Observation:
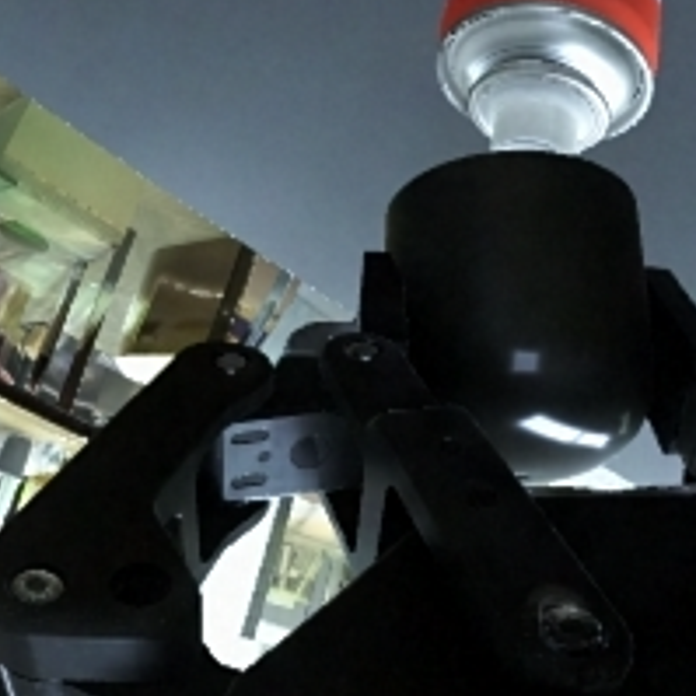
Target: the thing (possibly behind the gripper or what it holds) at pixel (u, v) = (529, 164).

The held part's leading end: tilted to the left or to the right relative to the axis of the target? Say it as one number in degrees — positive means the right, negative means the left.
-11

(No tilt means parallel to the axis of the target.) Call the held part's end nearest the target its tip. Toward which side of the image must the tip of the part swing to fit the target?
Right

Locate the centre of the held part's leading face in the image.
[511, 221]

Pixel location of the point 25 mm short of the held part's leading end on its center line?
[516, 334]

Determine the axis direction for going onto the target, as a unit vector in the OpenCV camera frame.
[0.24, -0.83, 0.50]

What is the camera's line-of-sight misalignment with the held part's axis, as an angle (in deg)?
60

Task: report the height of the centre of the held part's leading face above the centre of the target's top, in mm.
15

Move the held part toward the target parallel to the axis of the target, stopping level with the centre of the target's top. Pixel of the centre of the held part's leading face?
[522, 163]
